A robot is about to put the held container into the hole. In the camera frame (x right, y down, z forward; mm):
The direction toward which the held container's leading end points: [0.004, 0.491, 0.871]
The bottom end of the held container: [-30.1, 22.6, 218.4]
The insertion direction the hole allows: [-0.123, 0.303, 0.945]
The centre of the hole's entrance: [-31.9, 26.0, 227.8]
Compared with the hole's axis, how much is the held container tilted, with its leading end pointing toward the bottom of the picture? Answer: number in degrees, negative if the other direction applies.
12

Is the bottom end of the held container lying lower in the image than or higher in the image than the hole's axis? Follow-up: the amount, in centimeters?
Higher, 0.04 cm

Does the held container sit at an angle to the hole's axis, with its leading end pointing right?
Yes

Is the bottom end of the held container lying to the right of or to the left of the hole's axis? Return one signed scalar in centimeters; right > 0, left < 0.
0.06
